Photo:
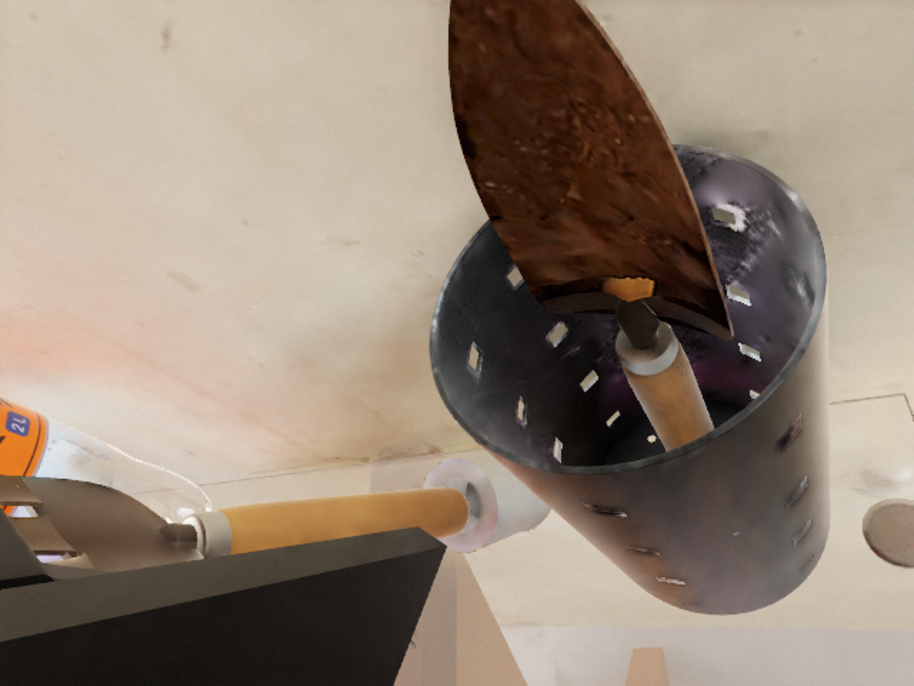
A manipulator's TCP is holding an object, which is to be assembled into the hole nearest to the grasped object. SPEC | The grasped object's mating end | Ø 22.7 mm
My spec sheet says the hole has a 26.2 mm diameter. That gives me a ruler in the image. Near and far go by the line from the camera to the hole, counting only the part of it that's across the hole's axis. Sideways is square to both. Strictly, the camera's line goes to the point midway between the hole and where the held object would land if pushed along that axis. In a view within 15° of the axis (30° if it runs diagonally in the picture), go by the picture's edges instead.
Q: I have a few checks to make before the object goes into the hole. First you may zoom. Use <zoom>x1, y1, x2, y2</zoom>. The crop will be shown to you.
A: <zoom>340, 420, 520, 600</zoom>
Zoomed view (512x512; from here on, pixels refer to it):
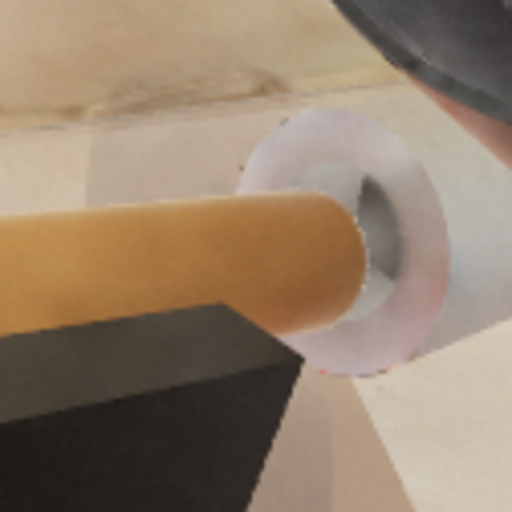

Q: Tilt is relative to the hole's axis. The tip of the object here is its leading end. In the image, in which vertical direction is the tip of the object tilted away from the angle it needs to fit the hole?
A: Down

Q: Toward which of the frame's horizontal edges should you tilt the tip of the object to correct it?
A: Toward the top edge

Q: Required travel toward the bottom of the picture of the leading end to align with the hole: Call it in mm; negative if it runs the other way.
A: -2.0

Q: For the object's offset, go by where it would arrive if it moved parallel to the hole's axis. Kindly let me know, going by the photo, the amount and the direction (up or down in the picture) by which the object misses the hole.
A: Down, 2.0 mm
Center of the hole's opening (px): [336, 241]
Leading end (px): [320, 258]
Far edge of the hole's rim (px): [275, 259]
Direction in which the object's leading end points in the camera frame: [0.57, 0.18, 0.80]
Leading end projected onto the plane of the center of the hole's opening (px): [338, 253]
